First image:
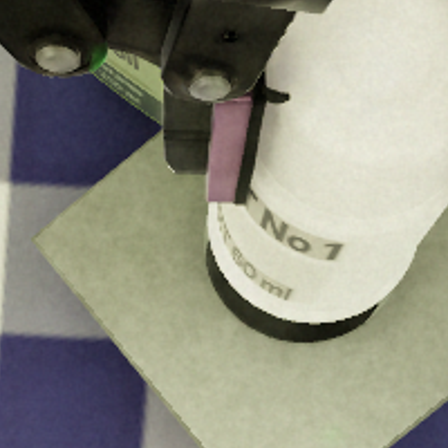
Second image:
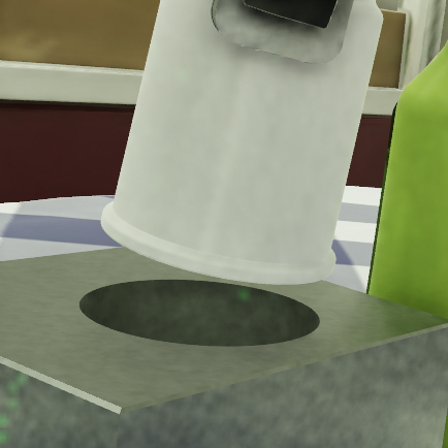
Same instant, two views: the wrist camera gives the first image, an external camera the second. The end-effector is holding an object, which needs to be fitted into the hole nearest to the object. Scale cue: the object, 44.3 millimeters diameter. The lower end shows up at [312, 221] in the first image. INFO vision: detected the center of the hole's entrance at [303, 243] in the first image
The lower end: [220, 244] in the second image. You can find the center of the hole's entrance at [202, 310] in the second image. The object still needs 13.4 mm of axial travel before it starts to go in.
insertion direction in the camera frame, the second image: [-0.14, 0.97, 0.18]
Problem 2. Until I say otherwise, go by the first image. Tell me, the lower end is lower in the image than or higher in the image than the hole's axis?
higher
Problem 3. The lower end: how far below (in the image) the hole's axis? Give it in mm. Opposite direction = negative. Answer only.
-1.9
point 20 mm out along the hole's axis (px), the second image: [212, 209]
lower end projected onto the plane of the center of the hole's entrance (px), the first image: [306, 235]
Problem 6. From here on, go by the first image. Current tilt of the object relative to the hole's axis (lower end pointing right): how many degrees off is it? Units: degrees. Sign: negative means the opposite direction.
-3
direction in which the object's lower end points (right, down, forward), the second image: [-0.27, 0.95, 0.19]
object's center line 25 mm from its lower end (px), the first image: [331, 177]
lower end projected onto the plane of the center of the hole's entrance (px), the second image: [213, 311]
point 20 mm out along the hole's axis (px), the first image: [312, 223]
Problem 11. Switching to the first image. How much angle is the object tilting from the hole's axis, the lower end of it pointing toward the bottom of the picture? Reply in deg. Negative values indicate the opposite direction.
6
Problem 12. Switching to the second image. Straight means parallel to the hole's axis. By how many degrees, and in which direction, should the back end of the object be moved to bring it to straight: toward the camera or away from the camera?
3°, away from the camera
